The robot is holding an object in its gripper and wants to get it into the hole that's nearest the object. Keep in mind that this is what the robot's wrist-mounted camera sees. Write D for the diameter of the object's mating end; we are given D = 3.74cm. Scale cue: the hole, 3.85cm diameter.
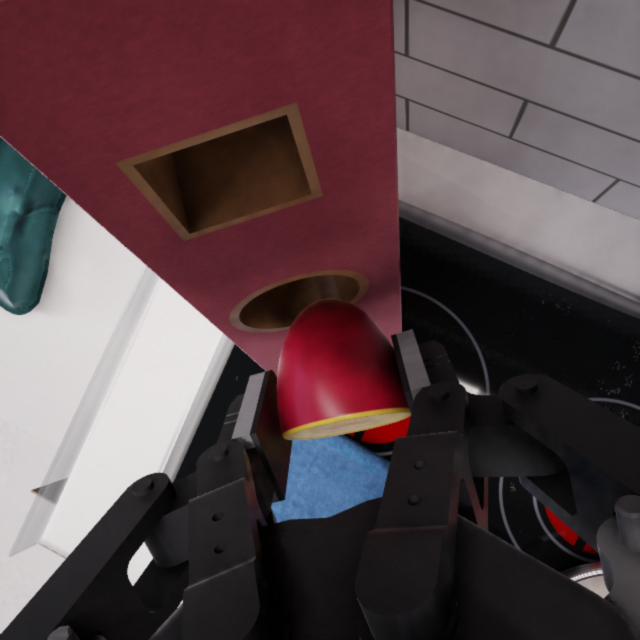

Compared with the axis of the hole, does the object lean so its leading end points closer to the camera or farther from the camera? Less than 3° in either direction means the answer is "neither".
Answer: neither
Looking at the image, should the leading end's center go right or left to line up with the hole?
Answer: Left
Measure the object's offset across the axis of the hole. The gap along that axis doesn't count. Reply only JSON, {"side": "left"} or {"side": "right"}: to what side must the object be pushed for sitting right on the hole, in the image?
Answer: {"side": "left"}
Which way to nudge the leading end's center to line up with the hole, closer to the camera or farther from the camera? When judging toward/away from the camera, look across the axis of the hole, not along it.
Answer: Closer
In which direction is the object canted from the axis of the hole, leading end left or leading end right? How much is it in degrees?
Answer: 5° right
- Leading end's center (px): (323, 300)
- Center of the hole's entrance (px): (300, 303)
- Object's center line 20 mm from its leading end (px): (335, 362)
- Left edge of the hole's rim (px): (240, 321)
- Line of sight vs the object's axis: 72°
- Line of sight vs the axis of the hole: 70°
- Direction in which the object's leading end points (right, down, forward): [-0.18, -0.94, 0.29]
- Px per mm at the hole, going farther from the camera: 1.1
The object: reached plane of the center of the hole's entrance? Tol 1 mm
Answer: Yes
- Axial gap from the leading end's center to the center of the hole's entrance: 0.6 mm
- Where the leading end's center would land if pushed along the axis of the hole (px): (323, 299)
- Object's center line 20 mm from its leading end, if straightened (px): (341, 360)
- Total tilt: 6°
